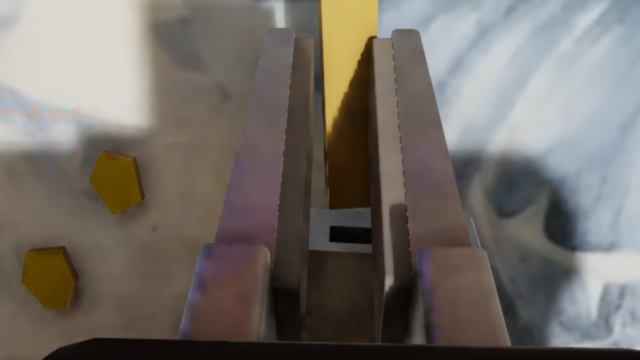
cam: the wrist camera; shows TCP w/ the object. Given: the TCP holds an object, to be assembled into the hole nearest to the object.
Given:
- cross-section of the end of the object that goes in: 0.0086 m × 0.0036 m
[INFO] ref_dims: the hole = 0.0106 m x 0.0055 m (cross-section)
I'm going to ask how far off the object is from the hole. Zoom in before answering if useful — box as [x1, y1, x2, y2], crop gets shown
[220, 20, 450, 250]
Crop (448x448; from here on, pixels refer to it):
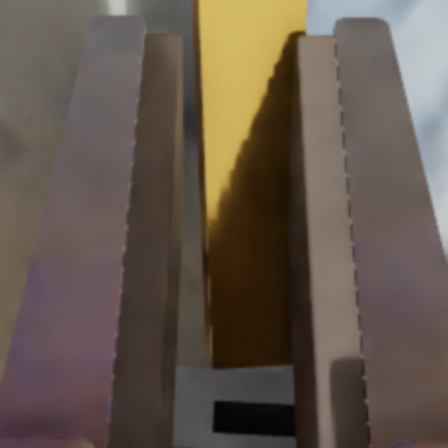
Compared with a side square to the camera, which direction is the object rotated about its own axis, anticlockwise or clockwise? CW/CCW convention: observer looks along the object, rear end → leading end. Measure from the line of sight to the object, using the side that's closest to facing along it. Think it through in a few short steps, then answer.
Across its leading end, its midline runs from (209, 363) to (291, 355)
Square to the camera, that would run from (208, 359) to (292, 359)
So it's rolled about 12° anticlockwise
Answer: anticlockwise
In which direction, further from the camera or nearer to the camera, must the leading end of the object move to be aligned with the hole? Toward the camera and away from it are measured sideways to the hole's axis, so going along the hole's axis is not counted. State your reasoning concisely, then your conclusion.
Leading end at (250, 359), hole at (270, 419)
Gap along the axis ≈ 4.4 mm
Pushed straight in, it lands at (247, 399)
Its miss has a component of 17.8 px further from the camera
Scale that way ≈ 5.71 px/mm
Offset = 17.8 / 5.71 = 3.1 mm
Answer: nearer
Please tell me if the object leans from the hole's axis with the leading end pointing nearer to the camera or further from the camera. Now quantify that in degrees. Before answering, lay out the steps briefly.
If it were straight, the object would be seen about 60° from end-on
It's seen about 61° from end-on
Its rear end leans 61 - 60 = 1° further from the camera, so its leading end points nearer to the camera
Answer: nearer, 1°
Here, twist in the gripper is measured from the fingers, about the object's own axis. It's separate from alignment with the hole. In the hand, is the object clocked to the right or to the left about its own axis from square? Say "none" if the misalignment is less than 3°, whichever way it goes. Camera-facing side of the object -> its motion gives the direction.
right
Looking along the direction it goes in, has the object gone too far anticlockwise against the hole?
Yes
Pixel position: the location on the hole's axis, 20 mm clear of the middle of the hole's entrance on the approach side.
(286, 224)
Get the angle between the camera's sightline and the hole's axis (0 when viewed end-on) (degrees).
57°
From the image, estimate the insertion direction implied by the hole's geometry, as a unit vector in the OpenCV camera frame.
[-0.05, 0.88, 0.48]
